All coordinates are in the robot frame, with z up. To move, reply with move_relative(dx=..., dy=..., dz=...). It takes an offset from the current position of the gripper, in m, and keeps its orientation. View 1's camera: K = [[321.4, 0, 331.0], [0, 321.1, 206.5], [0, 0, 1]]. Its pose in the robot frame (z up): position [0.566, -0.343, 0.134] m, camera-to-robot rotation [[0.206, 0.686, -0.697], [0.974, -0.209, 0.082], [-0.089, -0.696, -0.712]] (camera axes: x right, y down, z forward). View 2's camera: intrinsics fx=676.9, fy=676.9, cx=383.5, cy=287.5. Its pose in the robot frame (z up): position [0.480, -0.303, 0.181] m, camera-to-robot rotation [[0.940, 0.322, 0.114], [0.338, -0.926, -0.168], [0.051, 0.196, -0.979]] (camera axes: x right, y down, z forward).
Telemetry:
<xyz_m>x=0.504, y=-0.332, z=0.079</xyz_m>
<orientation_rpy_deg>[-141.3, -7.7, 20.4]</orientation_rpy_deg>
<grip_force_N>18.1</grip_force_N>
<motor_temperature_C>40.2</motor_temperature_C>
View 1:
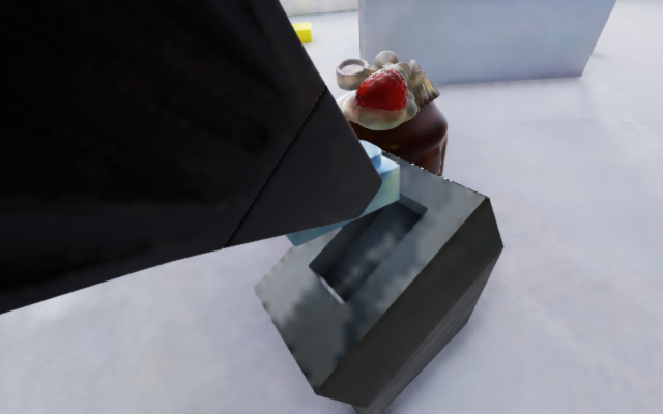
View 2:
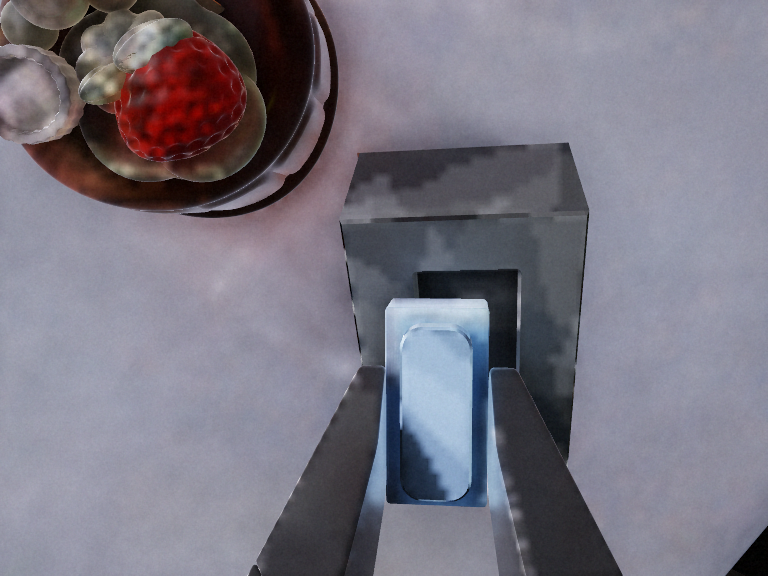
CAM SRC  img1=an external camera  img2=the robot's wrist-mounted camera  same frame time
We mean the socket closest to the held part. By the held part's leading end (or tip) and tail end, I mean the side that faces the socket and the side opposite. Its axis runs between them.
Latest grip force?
18.1 N
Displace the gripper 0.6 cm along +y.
move_relative(dx=0.000, dy=0.006, dz=0.000)
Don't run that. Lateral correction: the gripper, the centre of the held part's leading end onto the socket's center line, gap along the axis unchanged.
move_relative(dx=0.005, dy=0.002, dz=0.001)
